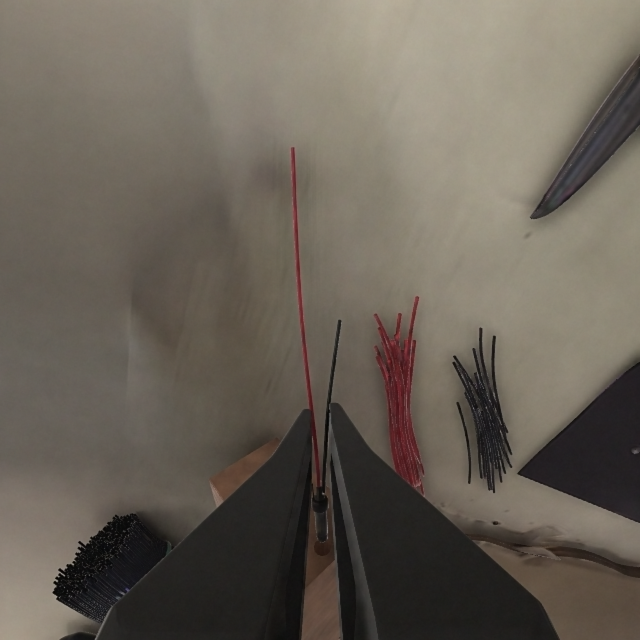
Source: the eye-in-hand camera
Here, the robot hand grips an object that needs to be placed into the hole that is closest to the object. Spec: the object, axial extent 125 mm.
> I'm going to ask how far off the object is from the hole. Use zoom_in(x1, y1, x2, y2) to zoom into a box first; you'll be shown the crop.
zoom_in(220, 400, 460, 640)
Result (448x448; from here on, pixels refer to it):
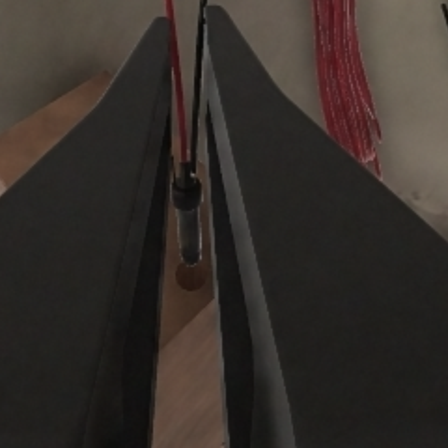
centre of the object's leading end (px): (191, 260)
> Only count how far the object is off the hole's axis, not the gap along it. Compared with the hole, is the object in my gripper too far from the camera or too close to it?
It's too close to the camera.
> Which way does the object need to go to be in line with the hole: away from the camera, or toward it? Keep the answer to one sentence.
It needs to go away from the camera.
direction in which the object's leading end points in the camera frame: [0.05, 0.99, 0.10]
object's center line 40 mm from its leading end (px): (178, 44)
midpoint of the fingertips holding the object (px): (187, 39)
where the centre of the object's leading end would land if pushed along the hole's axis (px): (196, 322)
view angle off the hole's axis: 31°
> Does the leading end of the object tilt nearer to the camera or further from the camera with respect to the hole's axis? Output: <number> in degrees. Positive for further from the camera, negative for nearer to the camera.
-19
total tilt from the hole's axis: 19°
